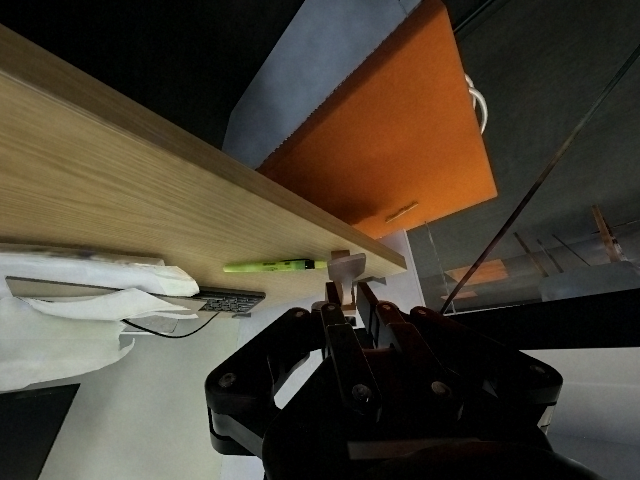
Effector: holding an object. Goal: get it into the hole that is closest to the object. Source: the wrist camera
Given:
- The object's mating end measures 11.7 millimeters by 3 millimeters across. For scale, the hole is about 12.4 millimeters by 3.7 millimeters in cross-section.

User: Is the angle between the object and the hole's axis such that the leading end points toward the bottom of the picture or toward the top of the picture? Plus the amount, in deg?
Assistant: Up, 1°
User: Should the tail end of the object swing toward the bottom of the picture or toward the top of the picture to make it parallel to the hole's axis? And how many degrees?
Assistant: Up, 1°
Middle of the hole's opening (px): [346, 303]
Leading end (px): [347, 302]
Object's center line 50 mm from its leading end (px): [346, 294]
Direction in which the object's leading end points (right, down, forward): [0.12, 0.43, 0.89]
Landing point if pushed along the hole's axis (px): [347, 303]
